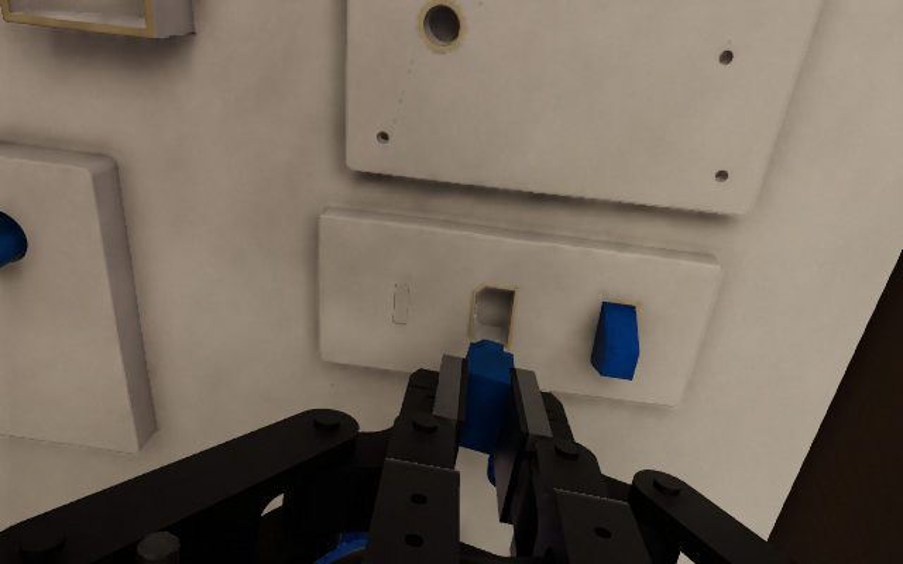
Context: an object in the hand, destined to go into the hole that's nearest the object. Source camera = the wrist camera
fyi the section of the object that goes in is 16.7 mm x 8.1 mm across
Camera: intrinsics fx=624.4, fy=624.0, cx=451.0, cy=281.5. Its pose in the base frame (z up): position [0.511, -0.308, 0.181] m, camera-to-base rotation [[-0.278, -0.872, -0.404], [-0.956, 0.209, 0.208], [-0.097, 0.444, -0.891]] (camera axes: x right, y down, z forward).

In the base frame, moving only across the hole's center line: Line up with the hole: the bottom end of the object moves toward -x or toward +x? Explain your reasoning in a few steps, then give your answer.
Move to the right ≈ 1.9 mm, along [-0.33, -0.95, 0.00]
Move away from the viewer ≈ -7.1 mm, along [-0.95, 0.33, 0.00]
x: 1.9 × -0.33 + -7.1 × -0.95 = 6.1 mm
Answer: +x
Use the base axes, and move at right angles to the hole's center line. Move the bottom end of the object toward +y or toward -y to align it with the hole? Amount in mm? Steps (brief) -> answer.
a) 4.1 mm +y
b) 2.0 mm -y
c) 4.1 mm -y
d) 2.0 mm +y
Move to the right ≈ 1.9 mm, along [-0.33, -0.95, 0.00]
Move away from the viewer ≈ -7.1 mm, along [-0.95, 0.33, 0.00]
y: 1.9 × -0.95 + -7.1 × 0.33 = -4.1 mm
Answer: c
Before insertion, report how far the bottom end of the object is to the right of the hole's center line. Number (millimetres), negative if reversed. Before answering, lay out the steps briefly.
Leading end at [481, 365], hole at [492, 317]
Gap along the axis ≈ 15.7 mm
Pushed straight in, it lands at [484, 337]
Its miss has a component of 6.2 px to the left
Scale that way ≈ 3.27 px/mm
Offset = 6.2 / 3.27 = 1.9 mm
Answer: -1.9
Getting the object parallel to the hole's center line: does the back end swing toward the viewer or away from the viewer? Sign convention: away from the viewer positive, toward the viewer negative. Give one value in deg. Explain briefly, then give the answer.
If it were straight, the object would be seen about 34° from end-on
It's seen about 28° from end-on
Its back end leans 34 - 28 = 6° toward the viewer, so its leading end points away from the viewer
Answer: 6
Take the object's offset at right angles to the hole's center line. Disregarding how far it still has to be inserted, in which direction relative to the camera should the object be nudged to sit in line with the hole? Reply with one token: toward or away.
toward
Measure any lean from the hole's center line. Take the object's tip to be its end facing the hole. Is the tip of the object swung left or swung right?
It's swung left.
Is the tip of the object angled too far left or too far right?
Too far left
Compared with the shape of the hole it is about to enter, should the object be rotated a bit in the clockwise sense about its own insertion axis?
No
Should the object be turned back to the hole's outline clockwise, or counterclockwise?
counterclockwise
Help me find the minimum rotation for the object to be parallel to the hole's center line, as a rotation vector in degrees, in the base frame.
[-4, -5, 0]
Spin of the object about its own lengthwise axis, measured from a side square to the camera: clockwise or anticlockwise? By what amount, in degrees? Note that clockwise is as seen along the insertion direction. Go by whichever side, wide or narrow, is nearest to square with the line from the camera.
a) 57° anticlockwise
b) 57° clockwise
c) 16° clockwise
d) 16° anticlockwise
c
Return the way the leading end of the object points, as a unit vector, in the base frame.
[-0.10, 0.08, -0.99]
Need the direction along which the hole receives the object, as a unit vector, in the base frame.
[0.00, 0.00, -1.00]
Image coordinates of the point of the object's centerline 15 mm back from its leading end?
[481, 392]
